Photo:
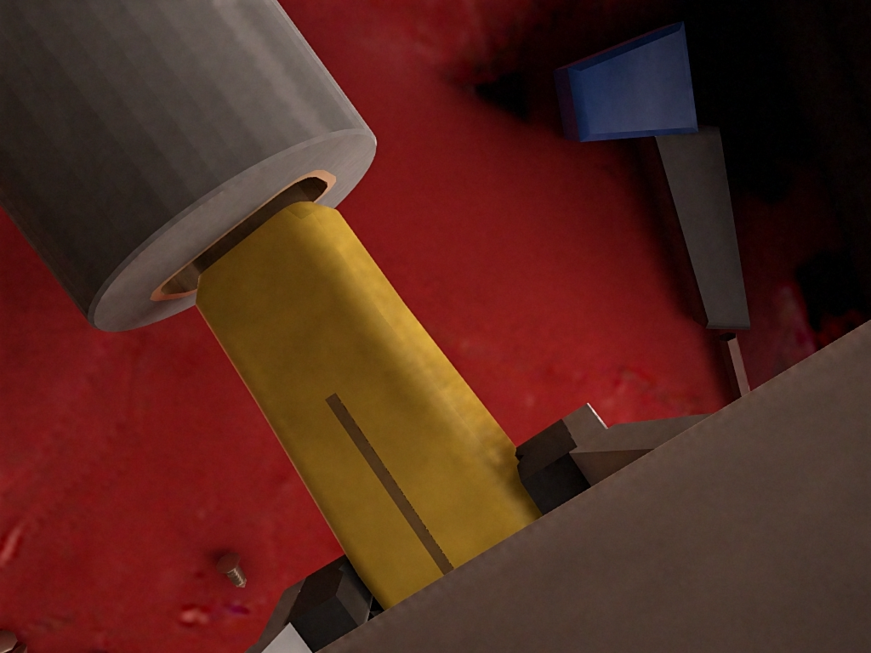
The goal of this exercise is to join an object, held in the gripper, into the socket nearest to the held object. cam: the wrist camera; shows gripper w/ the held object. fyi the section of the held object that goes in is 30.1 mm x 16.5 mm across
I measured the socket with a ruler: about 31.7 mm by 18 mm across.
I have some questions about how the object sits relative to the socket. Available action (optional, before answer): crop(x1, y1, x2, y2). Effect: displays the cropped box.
crop(0, 40, 540, 580)
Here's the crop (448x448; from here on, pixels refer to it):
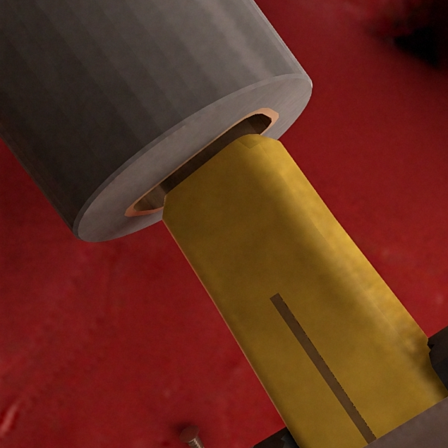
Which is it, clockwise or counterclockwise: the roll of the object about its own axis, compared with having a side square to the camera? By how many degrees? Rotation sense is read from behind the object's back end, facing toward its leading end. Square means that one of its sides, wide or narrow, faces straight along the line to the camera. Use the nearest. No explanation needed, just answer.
counterclockwise, 27°
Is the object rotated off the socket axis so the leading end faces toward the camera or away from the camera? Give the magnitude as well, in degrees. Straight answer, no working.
toward, 1°
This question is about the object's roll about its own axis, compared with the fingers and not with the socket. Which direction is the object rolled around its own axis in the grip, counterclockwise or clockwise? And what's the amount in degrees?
counterclockwise, 12°
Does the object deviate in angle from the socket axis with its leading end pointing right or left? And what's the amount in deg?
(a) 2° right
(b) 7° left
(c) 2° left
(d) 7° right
a
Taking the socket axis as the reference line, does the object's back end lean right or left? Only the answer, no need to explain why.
left
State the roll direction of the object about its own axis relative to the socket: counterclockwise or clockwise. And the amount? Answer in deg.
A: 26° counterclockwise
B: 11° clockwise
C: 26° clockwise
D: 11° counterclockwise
D
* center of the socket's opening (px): (204,164)
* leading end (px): (212,166)
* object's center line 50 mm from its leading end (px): (353,375)
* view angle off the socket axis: 76°
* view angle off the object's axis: 78°
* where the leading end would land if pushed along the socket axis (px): (206,159)
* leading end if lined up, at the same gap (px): (209,170)
